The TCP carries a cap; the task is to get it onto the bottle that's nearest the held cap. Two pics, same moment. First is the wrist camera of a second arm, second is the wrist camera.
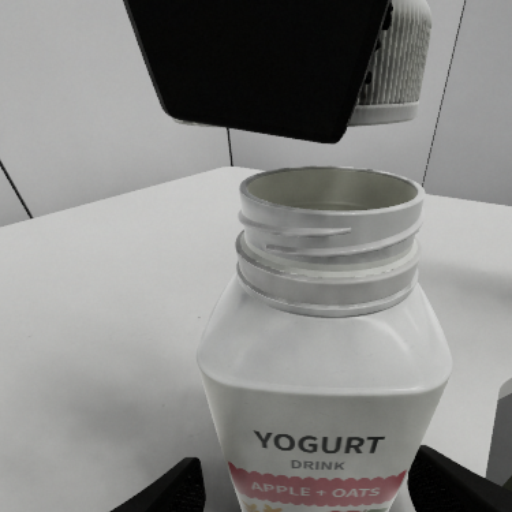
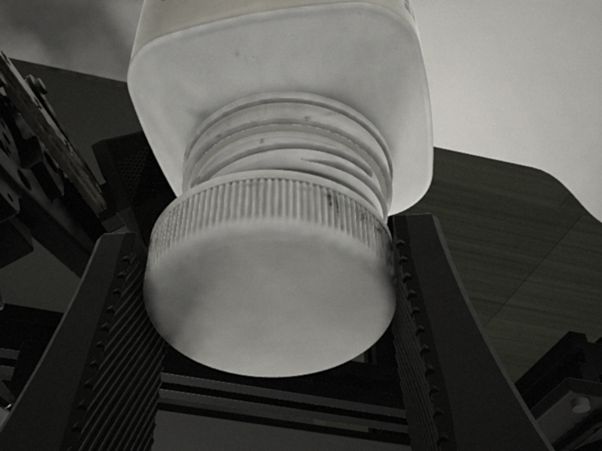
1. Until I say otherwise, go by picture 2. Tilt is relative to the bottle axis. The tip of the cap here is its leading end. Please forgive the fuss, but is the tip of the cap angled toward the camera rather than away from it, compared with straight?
No
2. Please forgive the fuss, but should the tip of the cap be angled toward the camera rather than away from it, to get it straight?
Yes
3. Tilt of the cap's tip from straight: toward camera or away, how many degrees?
Away, 2°
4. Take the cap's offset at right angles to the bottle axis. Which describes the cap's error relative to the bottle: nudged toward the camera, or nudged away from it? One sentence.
It's nudged toward the camera.
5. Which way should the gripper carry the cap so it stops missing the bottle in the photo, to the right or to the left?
It should carry it to the right.
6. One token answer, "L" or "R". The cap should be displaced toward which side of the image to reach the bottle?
R
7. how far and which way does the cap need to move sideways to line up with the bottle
2 mm right
